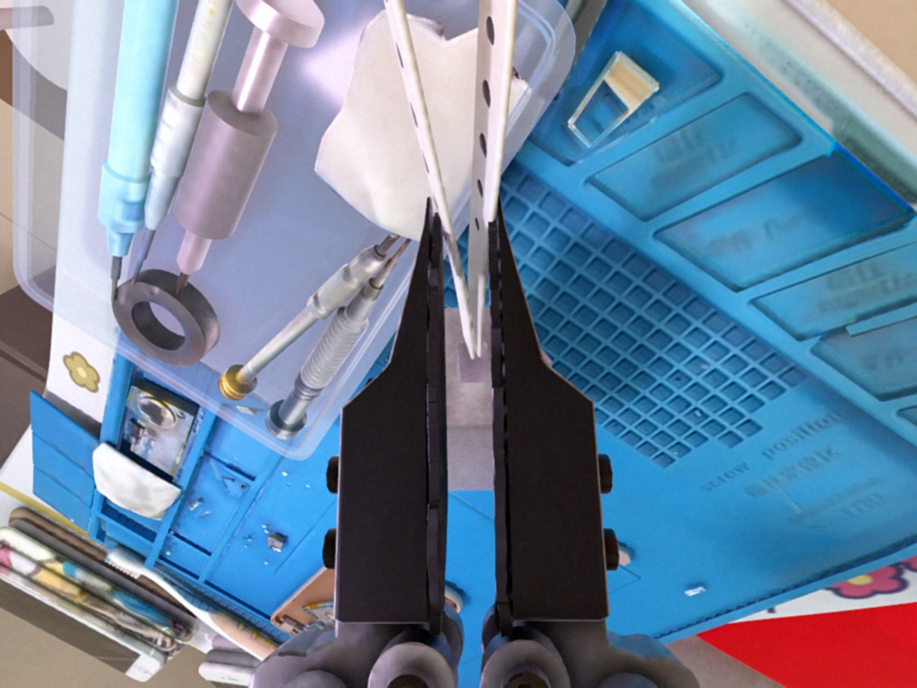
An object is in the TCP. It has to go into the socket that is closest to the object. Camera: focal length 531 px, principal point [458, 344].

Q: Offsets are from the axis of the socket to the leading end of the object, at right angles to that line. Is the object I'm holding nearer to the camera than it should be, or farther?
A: It's farther than it should be.
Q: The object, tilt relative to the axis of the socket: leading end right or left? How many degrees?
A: 0°
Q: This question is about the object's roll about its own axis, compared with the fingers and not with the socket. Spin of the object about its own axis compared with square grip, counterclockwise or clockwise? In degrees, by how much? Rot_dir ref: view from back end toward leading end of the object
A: Counterclockwise, 15°
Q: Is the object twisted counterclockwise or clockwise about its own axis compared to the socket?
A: Counterclockwise
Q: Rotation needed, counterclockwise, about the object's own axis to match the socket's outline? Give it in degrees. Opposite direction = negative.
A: -16
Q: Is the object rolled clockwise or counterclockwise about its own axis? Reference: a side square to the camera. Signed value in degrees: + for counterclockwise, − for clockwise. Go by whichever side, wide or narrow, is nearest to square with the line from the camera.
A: 13
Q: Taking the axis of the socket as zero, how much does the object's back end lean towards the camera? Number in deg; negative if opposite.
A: 4
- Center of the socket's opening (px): [472, 362]
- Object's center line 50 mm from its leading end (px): [462, 191]
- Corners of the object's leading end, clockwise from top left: [462, 332], [474, 329], [483, 356], [471, 359]
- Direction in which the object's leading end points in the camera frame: [0.06, 0.47, 0.88]
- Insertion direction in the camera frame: [0.06, 0.54, 0.84]
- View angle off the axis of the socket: 31°
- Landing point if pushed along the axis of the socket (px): [473, 350]
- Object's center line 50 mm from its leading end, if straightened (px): [461, 175]
